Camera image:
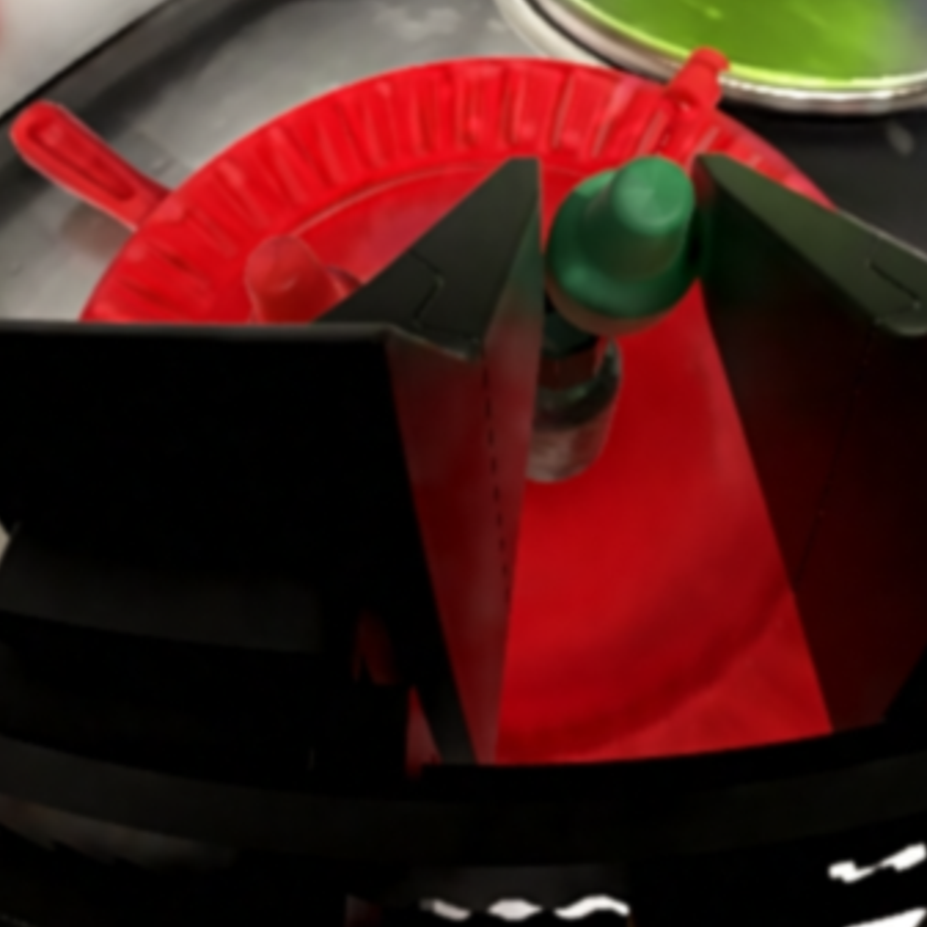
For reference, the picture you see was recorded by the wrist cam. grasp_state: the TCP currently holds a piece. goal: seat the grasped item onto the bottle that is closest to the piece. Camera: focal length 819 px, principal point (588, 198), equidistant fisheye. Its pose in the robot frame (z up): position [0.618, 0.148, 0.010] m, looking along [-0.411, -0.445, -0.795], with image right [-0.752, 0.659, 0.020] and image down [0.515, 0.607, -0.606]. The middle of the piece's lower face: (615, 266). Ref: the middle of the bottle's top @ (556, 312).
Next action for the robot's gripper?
Swing the piece's back end 2° left and 17° away from the camera, pivoting on its lower end. Shift the piece 8 mm left and 1 mm towards the camera. Then slide it straight on.
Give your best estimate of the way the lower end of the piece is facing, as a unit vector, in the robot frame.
[-0.17, -0.24, -0.96]
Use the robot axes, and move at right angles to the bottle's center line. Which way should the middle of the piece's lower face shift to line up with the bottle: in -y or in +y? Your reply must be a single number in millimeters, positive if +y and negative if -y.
-5
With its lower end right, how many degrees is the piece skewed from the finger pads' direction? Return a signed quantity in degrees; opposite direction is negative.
0
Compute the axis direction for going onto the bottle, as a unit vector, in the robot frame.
[0.00, 0.00, -1.00]
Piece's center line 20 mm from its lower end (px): (629, 220)
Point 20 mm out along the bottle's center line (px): (554, 235)
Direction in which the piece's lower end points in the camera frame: [-0.05, 0.34, 0.94]
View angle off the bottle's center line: 29°
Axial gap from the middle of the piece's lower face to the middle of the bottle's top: 11 mm
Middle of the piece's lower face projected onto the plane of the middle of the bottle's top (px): (612, 306)
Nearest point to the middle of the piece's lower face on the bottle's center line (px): (554, 272)
